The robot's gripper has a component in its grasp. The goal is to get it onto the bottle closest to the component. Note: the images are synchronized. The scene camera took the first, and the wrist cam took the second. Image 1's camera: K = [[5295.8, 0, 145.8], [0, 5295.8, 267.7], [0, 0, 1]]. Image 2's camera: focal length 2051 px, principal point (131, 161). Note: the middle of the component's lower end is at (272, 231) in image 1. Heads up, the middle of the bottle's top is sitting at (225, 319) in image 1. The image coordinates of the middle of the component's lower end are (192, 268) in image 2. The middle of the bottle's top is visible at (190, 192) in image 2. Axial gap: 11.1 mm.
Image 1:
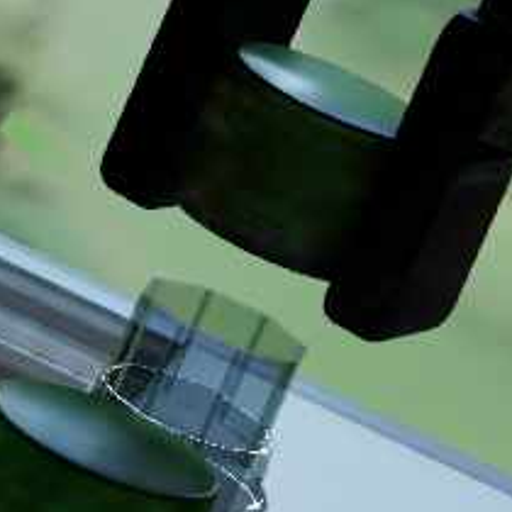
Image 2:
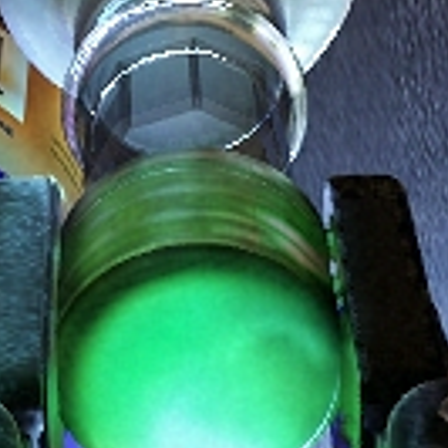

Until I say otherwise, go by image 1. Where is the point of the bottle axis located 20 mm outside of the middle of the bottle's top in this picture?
(294, 161)

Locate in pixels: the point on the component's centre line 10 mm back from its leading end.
(307, 152)

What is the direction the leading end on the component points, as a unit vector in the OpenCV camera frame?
[-0.39, 0.88, 0.27]

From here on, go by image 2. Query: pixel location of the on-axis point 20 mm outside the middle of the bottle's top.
(197, 300)

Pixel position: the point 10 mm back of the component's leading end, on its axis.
(195, 326)

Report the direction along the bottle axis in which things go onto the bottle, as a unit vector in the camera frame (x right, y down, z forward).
[-0.01, -0.46, 0.89]

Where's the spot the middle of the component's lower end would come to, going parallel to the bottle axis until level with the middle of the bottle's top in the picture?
(188, 211)

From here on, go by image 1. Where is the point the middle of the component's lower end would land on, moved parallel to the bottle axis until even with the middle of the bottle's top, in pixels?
(233, 318)

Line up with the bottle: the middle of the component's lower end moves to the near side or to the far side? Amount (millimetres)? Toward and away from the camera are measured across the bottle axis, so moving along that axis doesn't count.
2 mm to the near side

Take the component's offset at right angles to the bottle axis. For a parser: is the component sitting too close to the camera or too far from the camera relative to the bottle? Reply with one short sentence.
It is too far from the camera.

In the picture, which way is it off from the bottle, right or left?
right

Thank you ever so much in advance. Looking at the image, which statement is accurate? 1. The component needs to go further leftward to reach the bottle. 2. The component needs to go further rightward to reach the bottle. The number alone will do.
1
